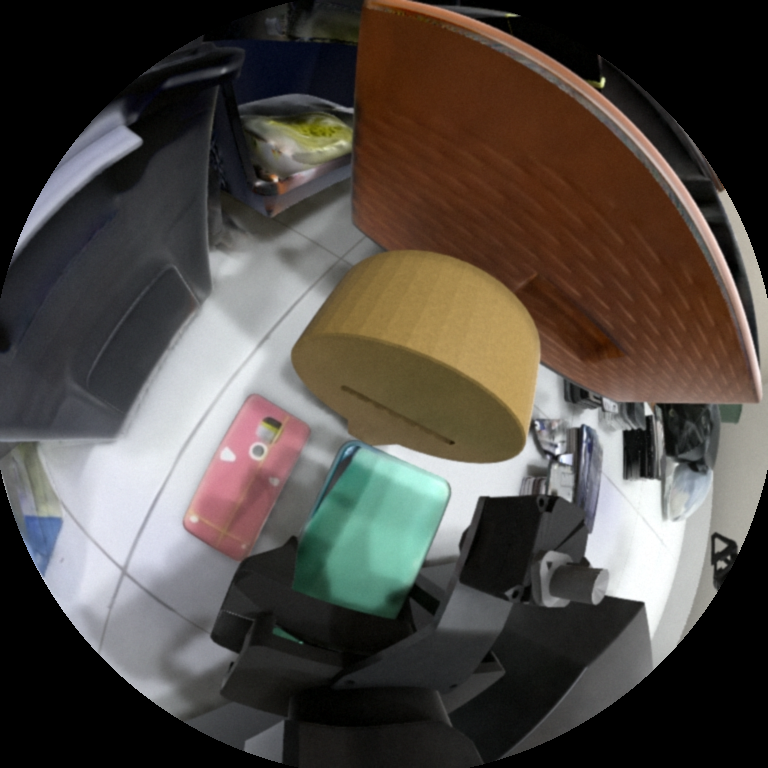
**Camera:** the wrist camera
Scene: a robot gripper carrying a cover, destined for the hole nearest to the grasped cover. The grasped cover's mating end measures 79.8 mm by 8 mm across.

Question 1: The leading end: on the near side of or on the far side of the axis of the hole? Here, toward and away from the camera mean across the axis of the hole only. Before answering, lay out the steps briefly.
Leading end at (403, 460), hole at (400, 417)
Gap along the axis ≈ 22.9 mm
Pushed straight in, it lands at (416, 428)
Its miss has a component of 4.7 px to the far side
Scale that way ≈ 0.47 px/mm
Offset = 4.7 / 0.47 = 10.0 mm
So: Far side
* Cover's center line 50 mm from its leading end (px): (372, 532)
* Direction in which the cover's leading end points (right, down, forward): [0.39, -0.84, 0.38]
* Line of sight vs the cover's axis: 81°
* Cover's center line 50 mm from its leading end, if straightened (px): (371, 532)
